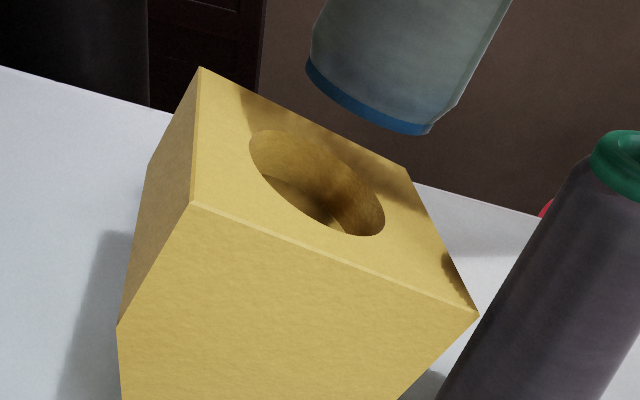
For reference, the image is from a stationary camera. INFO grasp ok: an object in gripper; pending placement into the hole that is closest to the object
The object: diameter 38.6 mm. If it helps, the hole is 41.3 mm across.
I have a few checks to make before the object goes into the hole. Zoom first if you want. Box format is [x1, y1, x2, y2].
[160, 0, 500, 340]
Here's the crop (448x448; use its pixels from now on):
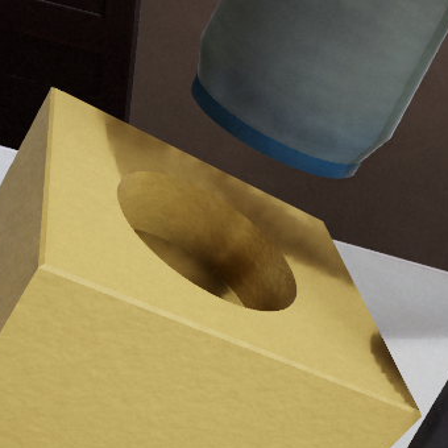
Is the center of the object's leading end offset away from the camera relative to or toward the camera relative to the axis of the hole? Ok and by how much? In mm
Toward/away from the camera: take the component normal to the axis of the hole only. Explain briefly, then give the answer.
Leading end at (275, 125), hole at (210, 237)
Gap along the axis ≈ 24.8 mm
Pushed straight in, it lands at (205, 226)
Its miss has a component of 6.1 px away from the camera
Scale that way ≈ 1.99 px/mm
Offset = 6.1 / 1.99 = 3.1 mm
Answer: Away, 3.1 mm
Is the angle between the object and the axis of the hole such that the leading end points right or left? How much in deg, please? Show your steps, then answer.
Leading end at (275, 125)
20 mm back along its center line: (328, 26)
If it were straight, that would be at (339, 32)
The difference has a component of 12.9 px left
At about 5.74 px/mm, that's 12.9 / 5.74 = 2.2 mm
Its back end leans asin(2.2 / 20) = 6° that way, so its leading end points right
Answer: Right, 6 deg
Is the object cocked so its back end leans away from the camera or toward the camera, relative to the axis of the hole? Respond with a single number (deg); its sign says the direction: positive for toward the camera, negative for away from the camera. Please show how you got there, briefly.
If it were straight, the object would be seen about 76° from end-on
It's seen about 73° from end-on
Its back end leans 76 - 73 = 3° toward the camera, so its leading end points away from the camera
Answer: 3
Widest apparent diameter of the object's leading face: 185 px
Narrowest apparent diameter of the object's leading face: 55 px
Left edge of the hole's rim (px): (123, 176)
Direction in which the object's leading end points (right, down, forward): [-0.42, 0.77, 0.47]
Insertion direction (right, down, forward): [-0.53, 0.74, 0.42]
